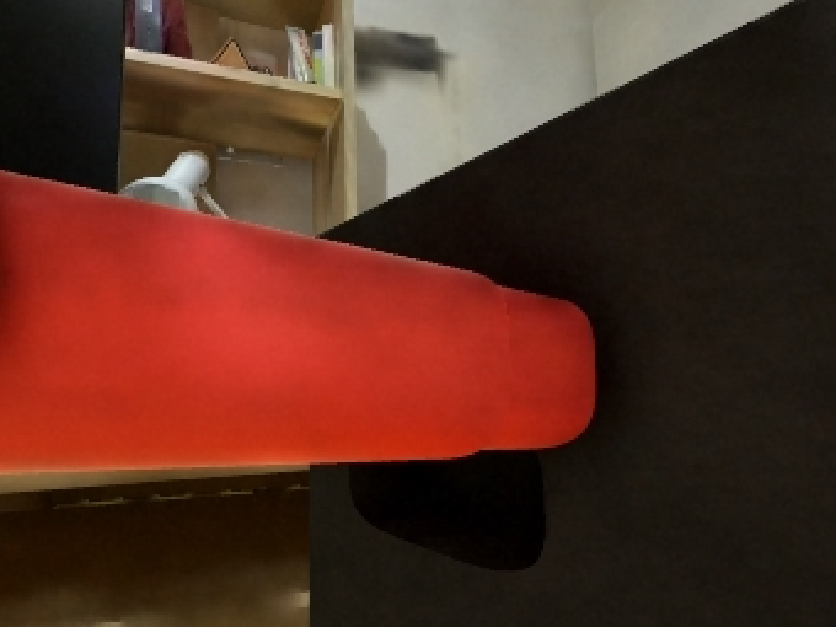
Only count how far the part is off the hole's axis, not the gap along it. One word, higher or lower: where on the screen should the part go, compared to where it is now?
lower
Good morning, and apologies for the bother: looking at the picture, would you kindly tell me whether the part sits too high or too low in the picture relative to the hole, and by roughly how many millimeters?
Too high, by 14.1 mm
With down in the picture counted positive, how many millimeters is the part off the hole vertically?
-14.1 mm
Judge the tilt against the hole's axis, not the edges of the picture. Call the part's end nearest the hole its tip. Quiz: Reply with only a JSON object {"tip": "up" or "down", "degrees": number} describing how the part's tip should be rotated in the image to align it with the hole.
{"tip": "up", "degrees": 3.9}
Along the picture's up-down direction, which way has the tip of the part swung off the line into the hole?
Downward
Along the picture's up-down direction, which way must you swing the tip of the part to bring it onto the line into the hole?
Upward
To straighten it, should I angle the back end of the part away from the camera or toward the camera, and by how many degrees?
Toward the camera, 2.9 degrees
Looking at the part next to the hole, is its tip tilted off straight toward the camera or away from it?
Its tip is tilted off toward the camera.
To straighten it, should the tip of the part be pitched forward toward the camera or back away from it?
The tip should be pitched back away from the camera.
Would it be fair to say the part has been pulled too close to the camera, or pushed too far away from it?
pulled
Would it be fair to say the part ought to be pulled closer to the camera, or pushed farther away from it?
pushed
